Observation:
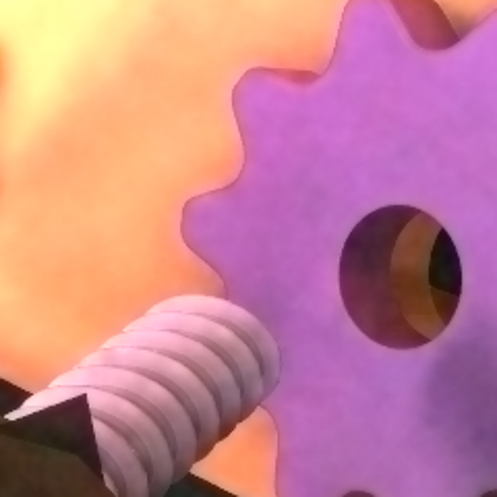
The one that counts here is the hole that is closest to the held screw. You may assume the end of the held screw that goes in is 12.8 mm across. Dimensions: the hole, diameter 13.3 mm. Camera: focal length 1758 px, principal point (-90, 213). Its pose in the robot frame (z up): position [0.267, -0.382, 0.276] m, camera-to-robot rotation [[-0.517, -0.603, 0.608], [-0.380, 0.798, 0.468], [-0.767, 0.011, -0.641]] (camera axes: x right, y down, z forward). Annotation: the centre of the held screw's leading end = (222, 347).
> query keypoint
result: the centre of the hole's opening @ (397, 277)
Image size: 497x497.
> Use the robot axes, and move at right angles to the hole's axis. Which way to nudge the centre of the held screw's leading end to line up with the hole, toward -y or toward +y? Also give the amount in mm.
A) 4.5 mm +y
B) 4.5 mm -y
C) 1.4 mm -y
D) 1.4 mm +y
B
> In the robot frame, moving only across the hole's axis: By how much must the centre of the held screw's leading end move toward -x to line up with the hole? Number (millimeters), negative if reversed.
-2.6
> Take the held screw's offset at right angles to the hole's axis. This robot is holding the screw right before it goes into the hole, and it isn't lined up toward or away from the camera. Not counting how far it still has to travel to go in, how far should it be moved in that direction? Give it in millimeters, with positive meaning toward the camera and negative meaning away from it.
+1.2 mm
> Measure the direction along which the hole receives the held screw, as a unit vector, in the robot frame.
[0.00, 0.00, -1.00]
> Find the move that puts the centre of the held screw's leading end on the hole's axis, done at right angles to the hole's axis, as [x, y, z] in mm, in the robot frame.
[2.6, -4.5, 0.0]
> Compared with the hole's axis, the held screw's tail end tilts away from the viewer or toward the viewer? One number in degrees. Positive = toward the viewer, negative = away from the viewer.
12
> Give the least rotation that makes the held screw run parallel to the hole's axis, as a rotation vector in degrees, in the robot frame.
[5, 21, 0]
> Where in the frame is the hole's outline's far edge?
(337, 282)
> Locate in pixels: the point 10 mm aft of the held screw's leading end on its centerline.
(169, 392)
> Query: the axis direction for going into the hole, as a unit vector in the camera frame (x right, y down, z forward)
[0.77, -0.01, 0.64]
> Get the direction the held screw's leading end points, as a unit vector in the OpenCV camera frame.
[0.56, -0.30, 0.77]
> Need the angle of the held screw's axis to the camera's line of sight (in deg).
34°
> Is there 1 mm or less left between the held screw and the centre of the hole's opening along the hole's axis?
No
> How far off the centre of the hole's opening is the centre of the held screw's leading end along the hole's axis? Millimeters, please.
24.1 mm
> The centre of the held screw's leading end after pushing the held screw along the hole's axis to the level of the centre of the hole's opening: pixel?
(391, 332)
